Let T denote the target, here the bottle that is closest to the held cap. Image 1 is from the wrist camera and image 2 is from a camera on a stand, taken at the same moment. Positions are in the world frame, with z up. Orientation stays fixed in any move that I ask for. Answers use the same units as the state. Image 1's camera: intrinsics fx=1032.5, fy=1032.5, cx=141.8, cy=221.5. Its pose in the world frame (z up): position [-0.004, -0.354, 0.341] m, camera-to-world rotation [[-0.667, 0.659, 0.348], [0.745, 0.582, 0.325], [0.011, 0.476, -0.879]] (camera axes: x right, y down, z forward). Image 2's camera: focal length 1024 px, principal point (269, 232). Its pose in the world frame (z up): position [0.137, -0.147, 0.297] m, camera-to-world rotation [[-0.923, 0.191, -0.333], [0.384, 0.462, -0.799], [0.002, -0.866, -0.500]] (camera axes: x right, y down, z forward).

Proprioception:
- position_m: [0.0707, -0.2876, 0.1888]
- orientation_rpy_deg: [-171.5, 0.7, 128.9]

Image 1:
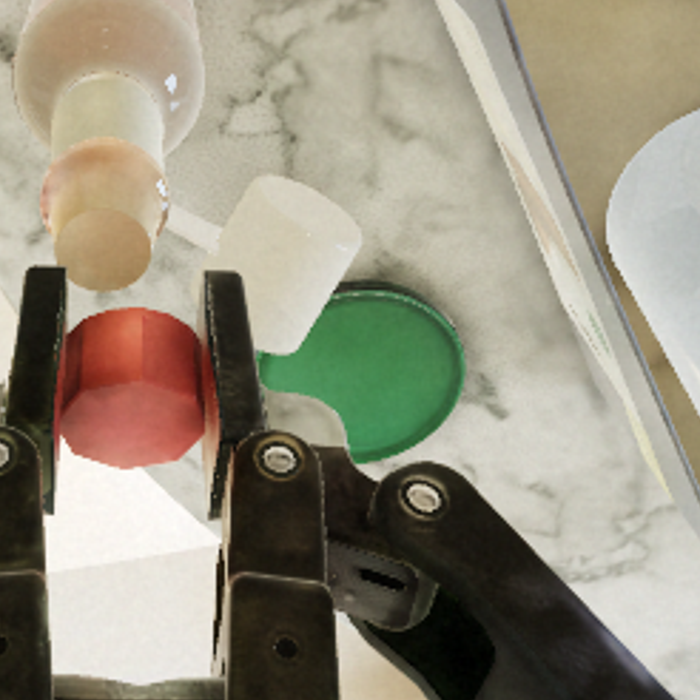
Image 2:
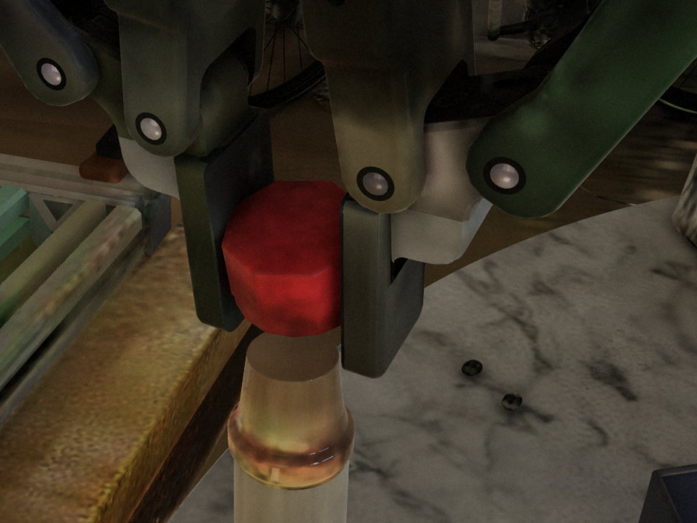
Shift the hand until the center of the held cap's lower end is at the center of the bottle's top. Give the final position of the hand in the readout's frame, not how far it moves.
[0.0684, -0.2966, 0.1669]
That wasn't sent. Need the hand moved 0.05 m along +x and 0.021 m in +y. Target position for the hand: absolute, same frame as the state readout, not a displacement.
[0.1207, -0.2666, 0.1888]
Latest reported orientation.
[-171.5, 0.7, 128.9]
